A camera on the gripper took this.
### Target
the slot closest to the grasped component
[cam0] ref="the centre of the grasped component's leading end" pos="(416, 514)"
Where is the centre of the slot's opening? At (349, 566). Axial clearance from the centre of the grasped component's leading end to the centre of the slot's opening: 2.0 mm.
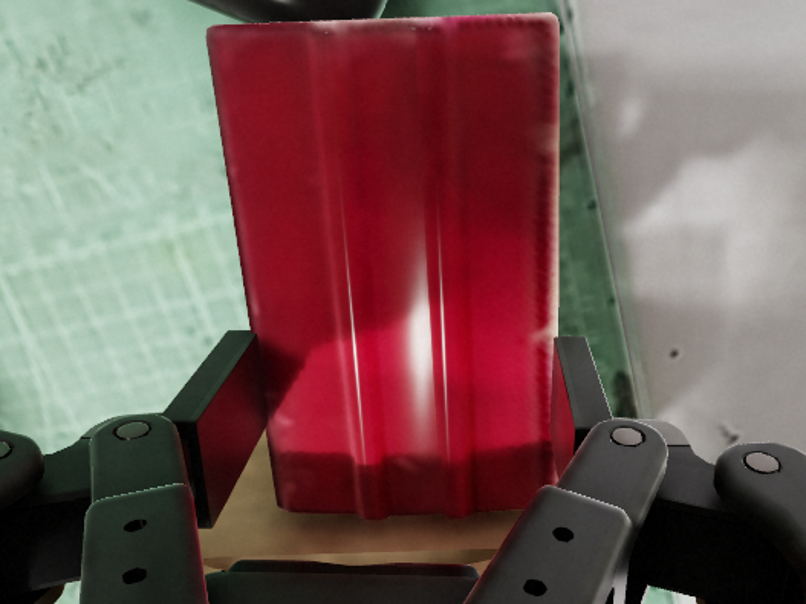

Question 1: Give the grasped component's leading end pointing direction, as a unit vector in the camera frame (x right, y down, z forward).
[0.04, 0.94, 0.35]
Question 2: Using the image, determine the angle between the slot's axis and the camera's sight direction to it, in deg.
49.5
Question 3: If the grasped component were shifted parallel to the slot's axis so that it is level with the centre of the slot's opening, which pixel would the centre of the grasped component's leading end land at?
(417, 521)
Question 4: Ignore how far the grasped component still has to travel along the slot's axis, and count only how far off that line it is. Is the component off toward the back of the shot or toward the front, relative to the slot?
Toward the back
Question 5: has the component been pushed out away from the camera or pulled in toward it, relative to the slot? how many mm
pushed out away from the camera, 10.5 mm
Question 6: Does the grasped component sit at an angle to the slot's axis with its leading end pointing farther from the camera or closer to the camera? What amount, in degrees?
0.1° closer
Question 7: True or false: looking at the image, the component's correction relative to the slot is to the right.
False
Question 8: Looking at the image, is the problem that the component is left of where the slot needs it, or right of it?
It's right of it.
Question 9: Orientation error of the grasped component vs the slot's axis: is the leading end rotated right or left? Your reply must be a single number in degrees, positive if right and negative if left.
-0.8
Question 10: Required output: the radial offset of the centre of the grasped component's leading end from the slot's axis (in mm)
18.5
